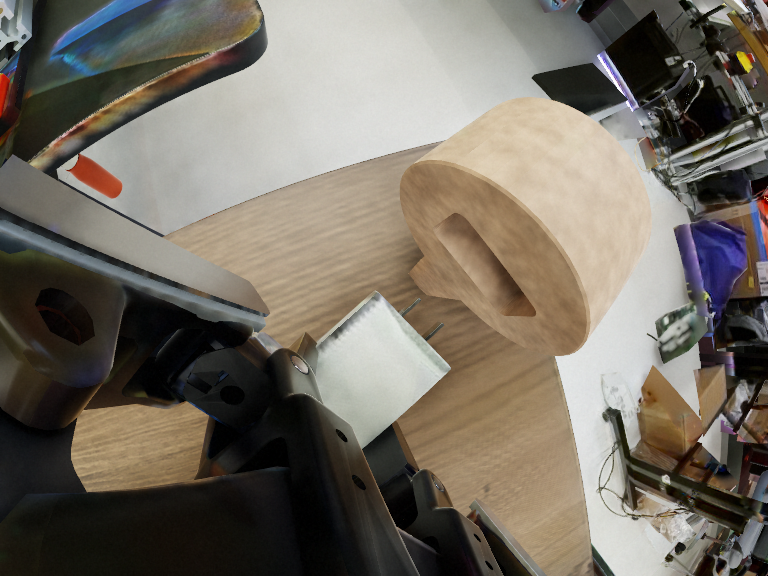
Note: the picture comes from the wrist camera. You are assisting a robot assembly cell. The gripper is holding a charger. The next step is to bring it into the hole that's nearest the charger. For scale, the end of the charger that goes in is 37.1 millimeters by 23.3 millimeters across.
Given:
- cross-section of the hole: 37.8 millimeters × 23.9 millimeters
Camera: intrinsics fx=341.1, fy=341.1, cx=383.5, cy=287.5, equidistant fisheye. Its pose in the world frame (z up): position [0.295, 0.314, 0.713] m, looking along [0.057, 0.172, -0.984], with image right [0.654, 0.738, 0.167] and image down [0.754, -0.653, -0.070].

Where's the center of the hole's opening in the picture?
(482, 269)

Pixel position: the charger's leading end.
(430, 310)

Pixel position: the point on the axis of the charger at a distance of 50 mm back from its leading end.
(328, 403)

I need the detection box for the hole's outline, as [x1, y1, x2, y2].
[430, 209, 540, 317]

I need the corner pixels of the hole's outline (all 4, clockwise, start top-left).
(430, 229), (458, 209), (540, 317), (499, 315)

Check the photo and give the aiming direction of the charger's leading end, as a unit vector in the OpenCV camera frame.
[0.74, -0.67, 0.07]

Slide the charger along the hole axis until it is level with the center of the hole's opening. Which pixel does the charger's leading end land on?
(458, 284)

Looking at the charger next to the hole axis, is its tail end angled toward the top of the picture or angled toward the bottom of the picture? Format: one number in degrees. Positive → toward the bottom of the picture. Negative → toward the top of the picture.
0

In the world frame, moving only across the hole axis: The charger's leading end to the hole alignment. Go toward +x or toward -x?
-x

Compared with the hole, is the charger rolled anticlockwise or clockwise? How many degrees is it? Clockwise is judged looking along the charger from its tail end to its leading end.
Anticlockwise, 1 degree

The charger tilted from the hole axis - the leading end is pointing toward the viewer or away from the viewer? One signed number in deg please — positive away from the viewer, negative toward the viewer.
-6

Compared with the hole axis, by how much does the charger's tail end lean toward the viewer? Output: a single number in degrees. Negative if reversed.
-6

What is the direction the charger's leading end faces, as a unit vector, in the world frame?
[-0.02, 1.00, 0.10]

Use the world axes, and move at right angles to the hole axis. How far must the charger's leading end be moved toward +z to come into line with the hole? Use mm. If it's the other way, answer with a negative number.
25

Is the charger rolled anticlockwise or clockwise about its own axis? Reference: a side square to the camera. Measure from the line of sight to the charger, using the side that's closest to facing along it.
Clockwise

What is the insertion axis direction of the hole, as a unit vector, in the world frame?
[0.00, 1.00, 0.00]

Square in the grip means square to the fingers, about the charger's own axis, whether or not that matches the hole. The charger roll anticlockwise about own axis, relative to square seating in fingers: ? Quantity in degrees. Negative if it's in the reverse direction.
7

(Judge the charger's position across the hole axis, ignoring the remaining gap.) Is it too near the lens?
No

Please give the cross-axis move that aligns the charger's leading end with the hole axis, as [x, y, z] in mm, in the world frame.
[-3.1, 0.0, 25.2]
